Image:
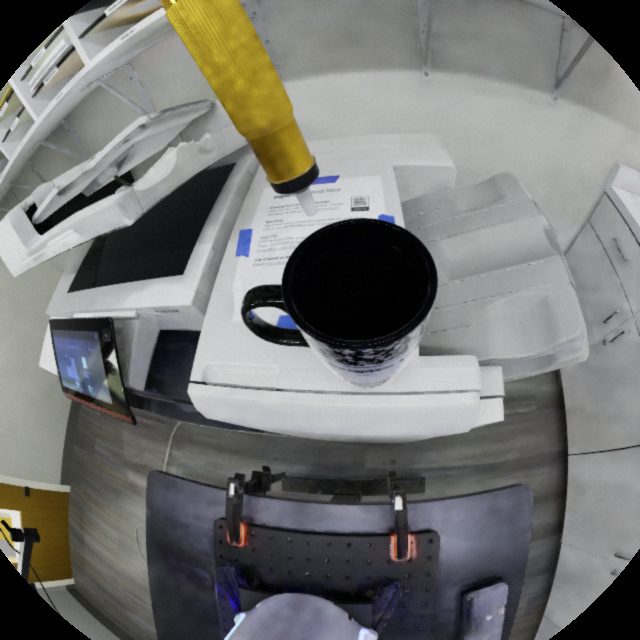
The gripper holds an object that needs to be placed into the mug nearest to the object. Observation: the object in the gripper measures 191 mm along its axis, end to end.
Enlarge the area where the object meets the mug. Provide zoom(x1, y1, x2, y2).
zoom(170, 120, 500, 450)
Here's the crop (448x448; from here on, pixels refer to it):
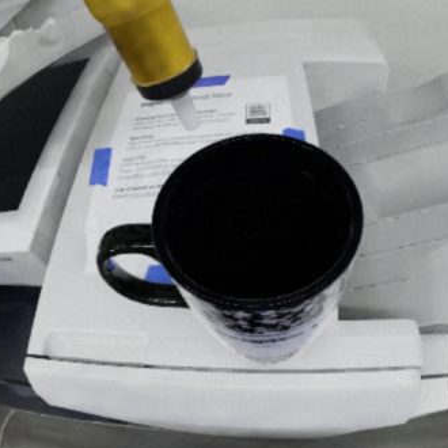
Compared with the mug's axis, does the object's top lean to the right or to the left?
Left
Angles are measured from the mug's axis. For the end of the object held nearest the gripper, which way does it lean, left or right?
left
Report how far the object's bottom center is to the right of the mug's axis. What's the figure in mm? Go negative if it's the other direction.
-15
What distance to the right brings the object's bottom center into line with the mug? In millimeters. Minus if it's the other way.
15
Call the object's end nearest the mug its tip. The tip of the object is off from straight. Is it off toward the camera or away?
toward
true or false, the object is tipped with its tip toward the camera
true
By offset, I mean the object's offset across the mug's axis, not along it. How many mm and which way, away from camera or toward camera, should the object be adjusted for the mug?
3 mm toward the camera.
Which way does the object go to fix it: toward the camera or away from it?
Toward the camera, 3 mm.
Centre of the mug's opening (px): (255, 205)
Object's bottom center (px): (193, 126)
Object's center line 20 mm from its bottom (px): (168, 75)
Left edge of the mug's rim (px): (158, 226)
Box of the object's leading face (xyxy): [185, 120, 201, 131]
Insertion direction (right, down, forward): [0.20, 0.44, 0.88]
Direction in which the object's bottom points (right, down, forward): [0.33, 0.46, 0.82]
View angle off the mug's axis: 36°
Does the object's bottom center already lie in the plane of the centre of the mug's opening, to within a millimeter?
No
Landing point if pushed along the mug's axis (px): (217, 207)
